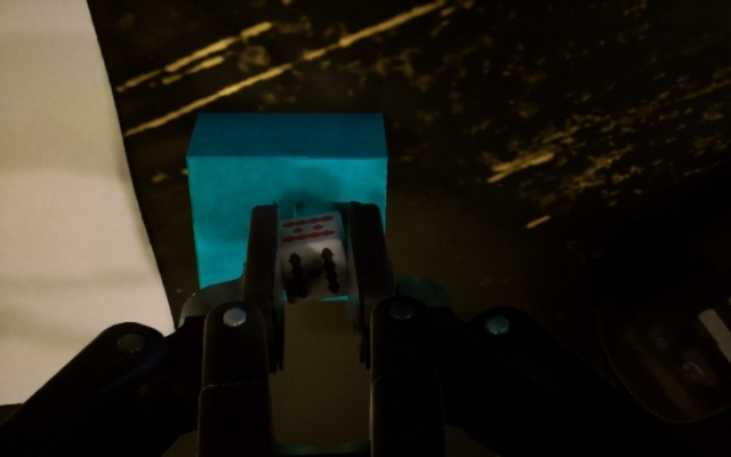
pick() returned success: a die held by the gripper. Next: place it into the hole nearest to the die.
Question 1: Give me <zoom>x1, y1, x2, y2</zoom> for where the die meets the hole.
<zoom>200, 140, 400, 340</zoom>
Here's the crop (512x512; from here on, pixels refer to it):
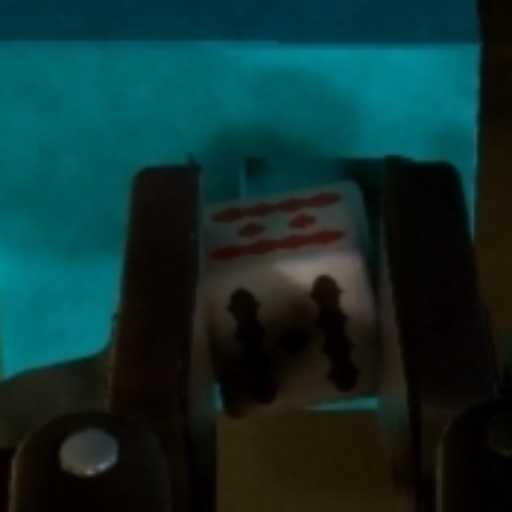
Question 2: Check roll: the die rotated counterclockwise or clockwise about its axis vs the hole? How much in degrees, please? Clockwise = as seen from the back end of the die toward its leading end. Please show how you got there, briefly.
Across its leading end, its midline runs from (211, 272) to (373, 246)
Matched to the hole, that would run from (209, 260) to (374, 258)
So it's rolled about 10° counterclockwise
Answer: Counterclockwise, 10 degrees
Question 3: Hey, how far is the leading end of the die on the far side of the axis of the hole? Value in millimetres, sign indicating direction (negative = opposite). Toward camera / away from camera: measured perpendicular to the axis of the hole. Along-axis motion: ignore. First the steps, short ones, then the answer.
Leading end at (292, 259), hole at (330, 230)
Gap along the axis ≈ 8.3 mm
Pushed straight in, it lands at (293, 212)
Its miss has a component of 18.4 px towards the camera
Scale that way ≈ 8.21 px/mm
Offset = 18.4 / 8.21 = 2.2 mm
Answer: -2.2
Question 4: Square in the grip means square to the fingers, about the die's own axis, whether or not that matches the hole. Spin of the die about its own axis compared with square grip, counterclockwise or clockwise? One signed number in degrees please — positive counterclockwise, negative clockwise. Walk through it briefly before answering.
Across its leading end, its midline runs from (211, 272) to (373, 246)
Square in the fingers, that would run from (209, 261) to (374, 257)
So it's rolled about 9° counterclockwise
Answer: 9
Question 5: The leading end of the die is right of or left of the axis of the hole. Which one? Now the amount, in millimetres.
Left, 3.7 mm
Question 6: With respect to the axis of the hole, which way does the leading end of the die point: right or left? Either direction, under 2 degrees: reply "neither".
neither
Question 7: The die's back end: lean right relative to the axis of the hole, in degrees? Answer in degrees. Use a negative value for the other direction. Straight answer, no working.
1
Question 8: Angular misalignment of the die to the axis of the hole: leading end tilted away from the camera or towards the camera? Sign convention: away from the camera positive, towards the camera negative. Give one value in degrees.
6
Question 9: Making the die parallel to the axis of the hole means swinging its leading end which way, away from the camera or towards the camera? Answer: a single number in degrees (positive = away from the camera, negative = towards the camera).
-6
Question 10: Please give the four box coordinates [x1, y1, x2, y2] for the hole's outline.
[239, 156, 420, 302]
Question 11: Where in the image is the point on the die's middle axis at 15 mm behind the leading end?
(292, 337)
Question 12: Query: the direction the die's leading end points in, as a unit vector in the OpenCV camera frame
[-0.06, -0.47, 0.88]
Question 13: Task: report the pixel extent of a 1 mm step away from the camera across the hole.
8.2
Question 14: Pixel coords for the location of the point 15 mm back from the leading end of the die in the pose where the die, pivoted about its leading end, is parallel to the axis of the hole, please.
(289, 352)
